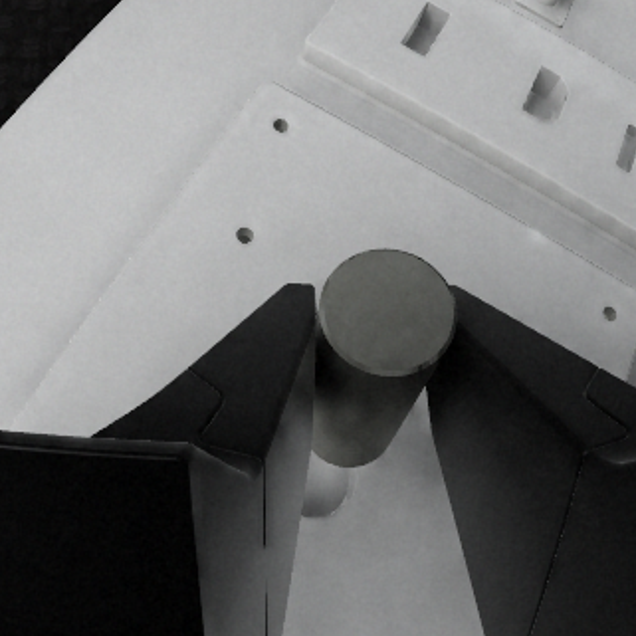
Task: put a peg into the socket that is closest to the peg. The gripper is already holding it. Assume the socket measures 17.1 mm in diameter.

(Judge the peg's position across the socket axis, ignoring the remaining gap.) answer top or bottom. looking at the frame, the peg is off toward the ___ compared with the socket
top
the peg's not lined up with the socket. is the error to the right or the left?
to the right
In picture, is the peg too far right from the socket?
Yes
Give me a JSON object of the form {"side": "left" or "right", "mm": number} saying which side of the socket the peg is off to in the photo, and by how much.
{"side": "right", "mm": 2}
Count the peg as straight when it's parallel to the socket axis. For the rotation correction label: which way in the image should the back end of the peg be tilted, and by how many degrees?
Right, 7°
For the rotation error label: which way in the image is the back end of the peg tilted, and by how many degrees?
Left, 7°
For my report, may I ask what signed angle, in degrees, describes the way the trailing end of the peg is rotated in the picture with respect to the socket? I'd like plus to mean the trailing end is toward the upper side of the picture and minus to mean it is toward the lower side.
+3°
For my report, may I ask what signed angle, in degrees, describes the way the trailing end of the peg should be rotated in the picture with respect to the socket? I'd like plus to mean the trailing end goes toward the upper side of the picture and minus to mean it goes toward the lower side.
-3°
